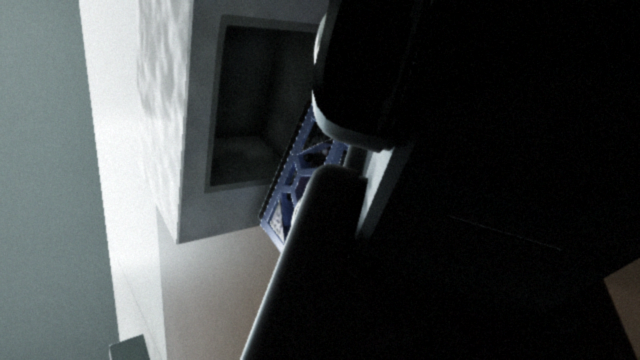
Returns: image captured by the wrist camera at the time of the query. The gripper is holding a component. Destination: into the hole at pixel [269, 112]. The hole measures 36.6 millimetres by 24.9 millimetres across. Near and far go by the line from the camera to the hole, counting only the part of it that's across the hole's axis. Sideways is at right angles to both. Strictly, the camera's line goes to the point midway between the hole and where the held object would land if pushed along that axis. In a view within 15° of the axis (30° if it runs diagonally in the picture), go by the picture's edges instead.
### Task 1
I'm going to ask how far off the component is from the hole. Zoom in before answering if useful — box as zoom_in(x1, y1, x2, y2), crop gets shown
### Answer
zoom_in(110, 0, 460, 350)
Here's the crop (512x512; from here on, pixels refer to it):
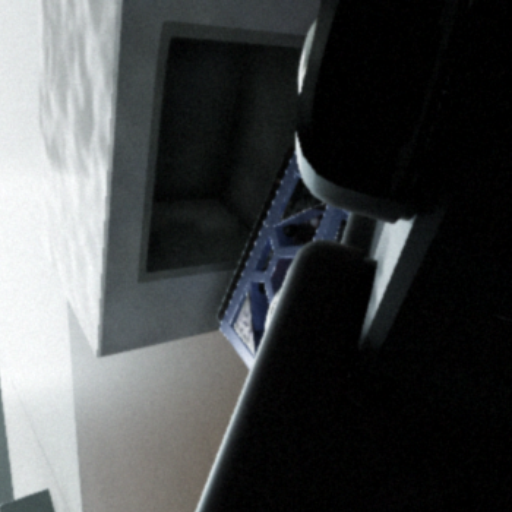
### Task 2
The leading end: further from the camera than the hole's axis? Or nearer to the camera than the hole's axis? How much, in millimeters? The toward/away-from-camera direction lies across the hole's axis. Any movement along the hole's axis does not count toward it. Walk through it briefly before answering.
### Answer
Leading end at [295, 240], hole at [233, 164]
Gap along the axis ≈ 1.0 mm
Pushed straight in, it lands at [292, 237]
Its miss has a component of 92.0 px further from the camera
Scale that way ≈ 4.32 px/mm
Offset = 92.0 / 4.32 = 21.3 mm
Final answer: 21.3 mm further
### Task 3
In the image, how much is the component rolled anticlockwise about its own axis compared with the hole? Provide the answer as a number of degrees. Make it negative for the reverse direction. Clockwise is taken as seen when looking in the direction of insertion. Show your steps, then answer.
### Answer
Across its leading end, its midline runs from [259, 317] to [335, 153]
Matched to the hole, that would run from [275, 315] to [319, 150]
So it's rolled about 13° clockwise
Final answer: -13
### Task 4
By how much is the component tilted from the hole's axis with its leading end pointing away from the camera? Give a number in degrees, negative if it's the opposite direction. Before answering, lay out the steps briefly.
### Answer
Leading end at [295, 240]
10 mm back along its center line: [327, 269]
If it were straight, that would be at [327, 269]
The difference has a component of 0.0 px further from the camera
At about 3.49 px/mm, that's 0.0 / 3.49 = 0.0 mm
Its rear end leans asin(0.0 / 10) = 0° that way
Final answer: 0
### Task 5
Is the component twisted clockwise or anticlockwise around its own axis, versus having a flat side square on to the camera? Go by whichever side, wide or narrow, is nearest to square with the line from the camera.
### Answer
anticlockwise
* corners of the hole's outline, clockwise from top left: [169, 28], [325, 51], [275, 254], [144, 273]
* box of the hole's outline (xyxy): [144, 28, 325, 273]
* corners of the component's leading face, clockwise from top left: [288, 139], [376, 165], [300, 316], [212, 318]
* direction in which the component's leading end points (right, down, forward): [-0.57, -0.53, 0.63]
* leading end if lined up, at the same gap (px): [236, 167]
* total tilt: 0 deg
